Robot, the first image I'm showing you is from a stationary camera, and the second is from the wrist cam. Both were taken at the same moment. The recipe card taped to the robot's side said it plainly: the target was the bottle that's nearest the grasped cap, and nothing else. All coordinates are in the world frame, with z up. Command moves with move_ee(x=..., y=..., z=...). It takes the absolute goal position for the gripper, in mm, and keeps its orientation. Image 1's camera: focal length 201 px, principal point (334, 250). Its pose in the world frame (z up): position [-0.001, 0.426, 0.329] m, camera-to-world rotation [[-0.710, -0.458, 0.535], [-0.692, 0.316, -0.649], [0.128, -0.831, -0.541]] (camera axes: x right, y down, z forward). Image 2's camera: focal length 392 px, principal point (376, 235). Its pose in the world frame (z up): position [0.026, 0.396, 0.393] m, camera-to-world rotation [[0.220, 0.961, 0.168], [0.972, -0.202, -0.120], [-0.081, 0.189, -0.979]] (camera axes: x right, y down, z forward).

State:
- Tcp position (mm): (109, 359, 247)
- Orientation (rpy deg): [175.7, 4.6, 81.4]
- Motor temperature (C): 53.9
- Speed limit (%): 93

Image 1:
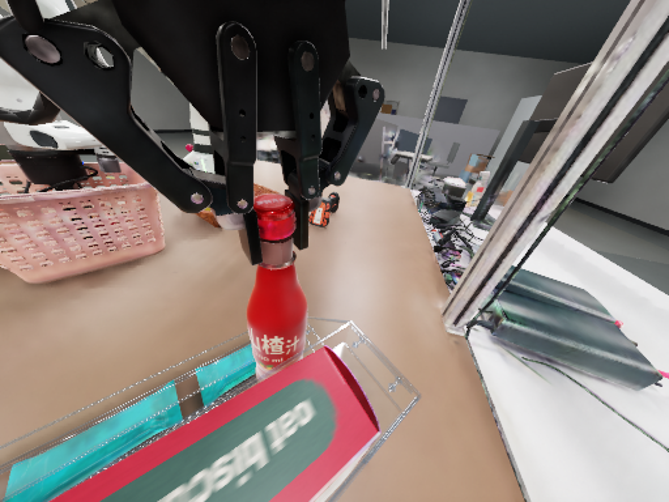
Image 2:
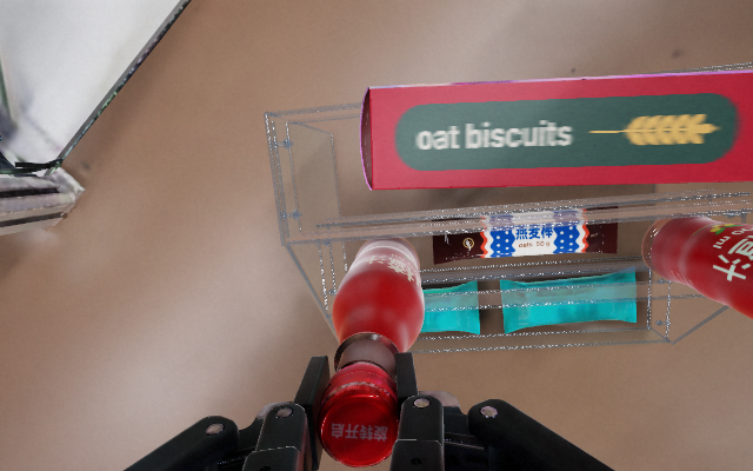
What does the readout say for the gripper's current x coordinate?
109 mm
